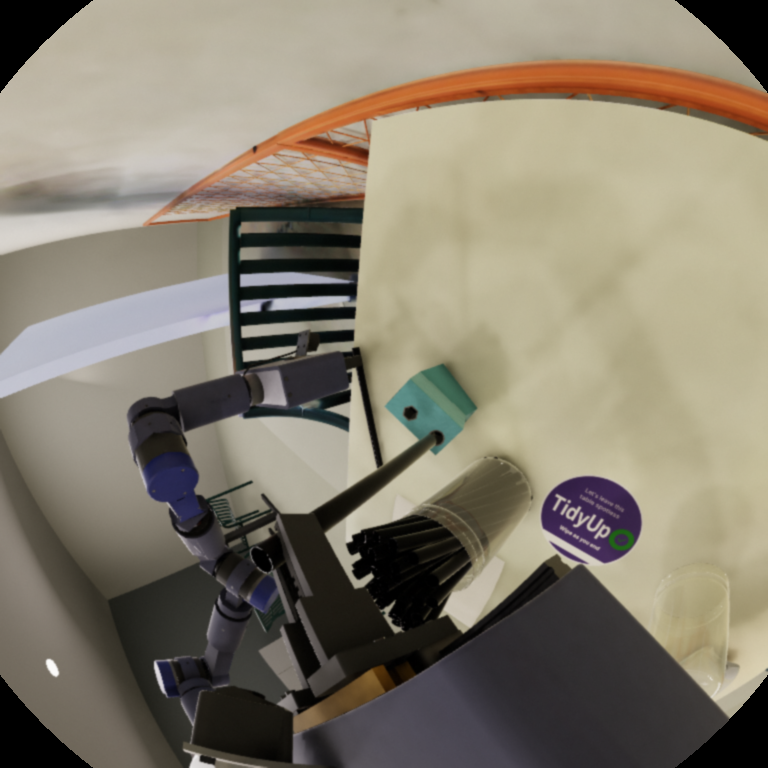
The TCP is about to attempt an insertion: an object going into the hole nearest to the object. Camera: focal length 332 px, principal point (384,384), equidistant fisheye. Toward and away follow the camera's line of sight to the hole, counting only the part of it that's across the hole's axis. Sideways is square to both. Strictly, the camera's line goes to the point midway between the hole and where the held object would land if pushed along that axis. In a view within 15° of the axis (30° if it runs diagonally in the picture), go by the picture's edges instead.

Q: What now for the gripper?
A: Tilt the object's tail end 10° to the right, pivoting on its leading end. Shift the object 0.0040 m to the right and 0.0064 m away from the viewer. Then guide it straight in.
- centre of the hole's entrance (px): (436,437)
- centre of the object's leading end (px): (430,440)
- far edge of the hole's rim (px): (433,444)
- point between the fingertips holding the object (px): (289,532)
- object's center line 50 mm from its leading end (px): (409,456)
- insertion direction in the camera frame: [0.29, -0.16, 0.94]
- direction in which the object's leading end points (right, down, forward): [0.43, -0.08, 0.90]
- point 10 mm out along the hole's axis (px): (434,441)

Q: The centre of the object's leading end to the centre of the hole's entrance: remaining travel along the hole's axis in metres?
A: Unclear from this far: about 0.0130 to 0.0460 m. A closer look would settle it.
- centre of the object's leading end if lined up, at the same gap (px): (431,448)
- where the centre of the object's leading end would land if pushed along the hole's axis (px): (435,430)
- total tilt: 10°
